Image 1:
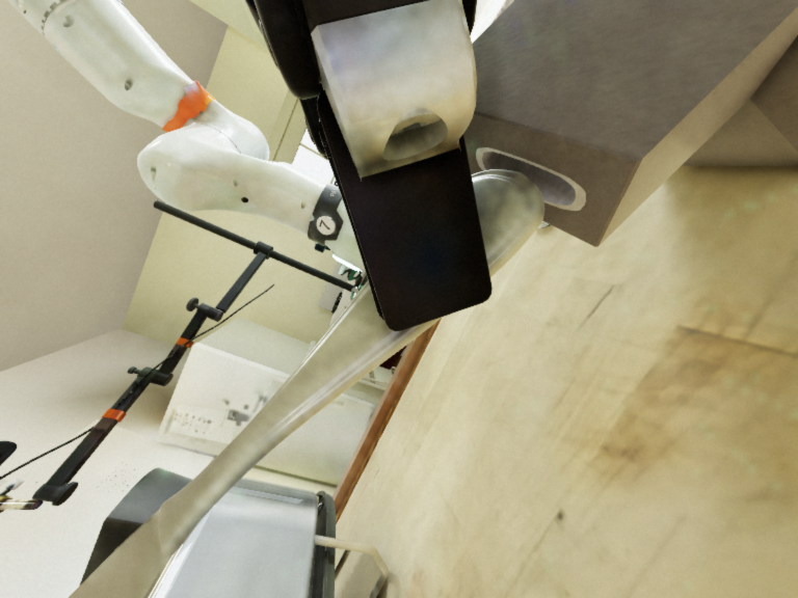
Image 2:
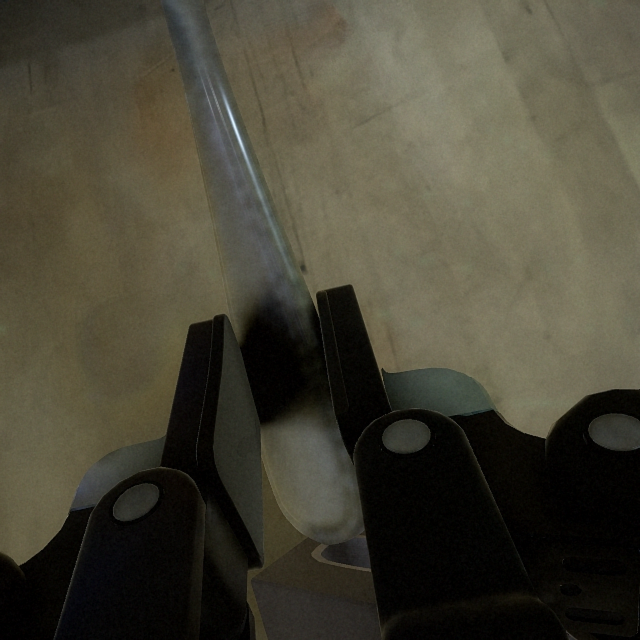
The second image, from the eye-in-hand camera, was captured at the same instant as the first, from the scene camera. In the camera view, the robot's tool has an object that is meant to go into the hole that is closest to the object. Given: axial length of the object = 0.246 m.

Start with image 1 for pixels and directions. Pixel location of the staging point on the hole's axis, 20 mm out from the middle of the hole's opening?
(467, 232)
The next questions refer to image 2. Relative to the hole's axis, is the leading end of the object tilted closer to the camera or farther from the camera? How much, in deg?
closer, 1°
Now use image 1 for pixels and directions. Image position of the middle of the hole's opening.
(523, 177)
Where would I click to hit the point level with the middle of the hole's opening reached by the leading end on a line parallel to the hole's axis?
(538, 160)
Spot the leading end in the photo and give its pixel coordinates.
(519, 178)
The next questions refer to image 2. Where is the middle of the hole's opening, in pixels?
(381, 553)
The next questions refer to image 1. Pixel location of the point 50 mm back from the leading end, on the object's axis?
(366, 333)
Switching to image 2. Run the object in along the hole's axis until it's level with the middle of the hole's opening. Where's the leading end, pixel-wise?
(343, 570)
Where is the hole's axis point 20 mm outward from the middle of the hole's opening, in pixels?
(350, 448)
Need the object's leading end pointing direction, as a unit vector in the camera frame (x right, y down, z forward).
[0.28, 0.96, 0.03]
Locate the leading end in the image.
(334, 540)
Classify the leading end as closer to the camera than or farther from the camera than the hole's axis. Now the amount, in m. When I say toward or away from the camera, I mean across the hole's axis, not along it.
closer, 0.002 m
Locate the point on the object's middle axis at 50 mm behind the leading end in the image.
(255, 267)
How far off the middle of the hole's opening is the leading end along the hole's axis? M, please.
0.006 m
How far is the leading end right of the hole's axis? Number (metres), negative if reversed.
-0.007
